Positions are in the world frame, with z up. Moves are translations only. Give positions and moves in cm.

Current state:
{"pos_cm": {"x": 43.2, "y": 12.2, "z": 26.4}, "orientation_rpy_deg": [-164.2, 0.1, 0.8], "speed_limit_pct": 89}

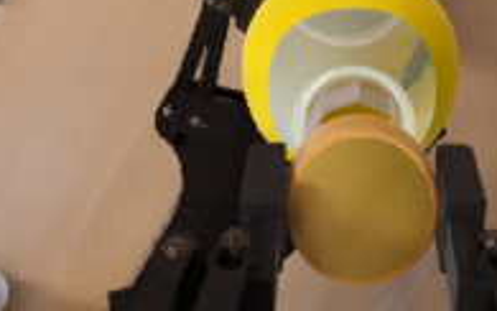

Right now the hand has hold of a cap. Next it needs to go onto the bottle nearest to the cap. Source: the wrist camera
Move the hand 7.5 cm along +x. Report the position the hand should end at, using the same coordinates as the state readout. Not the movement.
{"x": 50.7, "y": 12.2, "z": 26.4}
